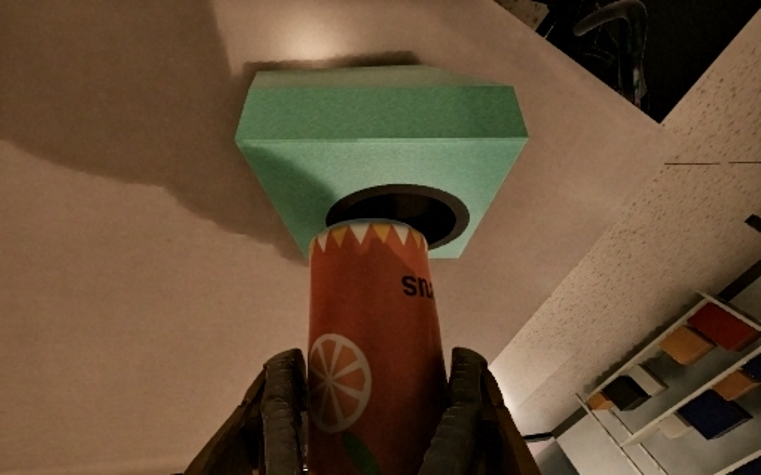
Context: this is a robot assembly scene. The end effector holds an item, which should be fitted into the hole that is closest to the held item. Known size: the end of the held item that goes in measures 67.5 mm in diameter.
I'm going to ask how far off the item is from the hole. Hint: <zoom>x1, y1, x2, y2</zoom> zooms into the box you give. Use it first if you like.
<zoom>80, 5, 550, 475</zoom>
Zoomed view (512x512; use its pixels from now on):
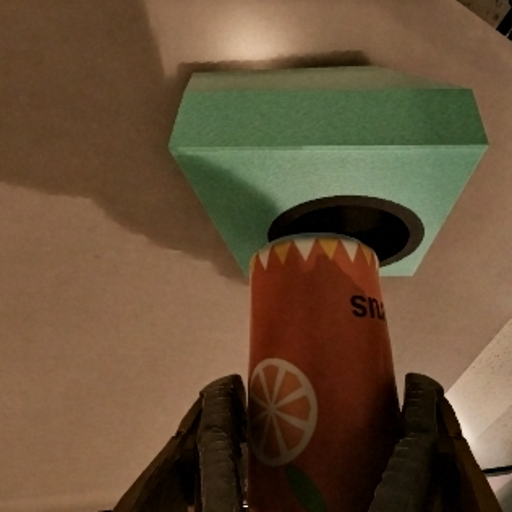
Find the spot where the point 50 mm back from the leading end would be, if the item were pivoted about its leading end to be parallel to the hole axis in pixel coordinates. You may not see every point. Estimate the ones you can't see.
(311, 347)
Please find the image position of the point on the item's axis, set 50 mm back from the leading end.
(319, 348)
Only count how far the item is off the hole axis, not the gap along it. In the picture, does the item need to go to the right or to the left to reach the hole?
It needs to go to the right.
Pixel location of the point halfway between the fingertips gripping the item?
(324, 384)
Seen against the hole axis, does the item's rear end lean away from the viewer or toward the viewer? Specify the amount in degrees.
Away, 5°
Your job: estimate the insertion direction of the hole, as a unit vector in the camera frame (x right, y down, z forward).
[0.00, -0.89, 0.45]
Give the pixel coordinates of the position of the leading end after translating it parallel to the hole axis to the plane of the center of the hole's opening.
(313, 242)
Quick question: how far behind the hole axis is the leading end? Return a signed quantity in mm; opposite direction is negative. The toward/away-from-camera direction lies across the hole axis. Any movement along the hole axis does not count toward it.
0.1
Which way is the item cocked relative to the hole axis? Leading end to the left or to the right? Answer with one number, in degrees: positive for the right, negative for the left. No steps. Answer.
-4
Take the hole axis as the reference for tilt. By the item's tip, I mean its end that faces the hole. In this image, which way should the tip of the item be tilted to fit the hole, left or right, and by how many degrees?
Right, 4 degrees
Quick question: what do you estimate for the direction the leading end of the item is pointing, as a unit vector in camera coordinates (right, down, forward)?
[-0.08, -0.92, 0.38]
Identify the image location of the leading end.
(313, 253)
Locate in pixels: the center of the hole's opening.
(345, 241)
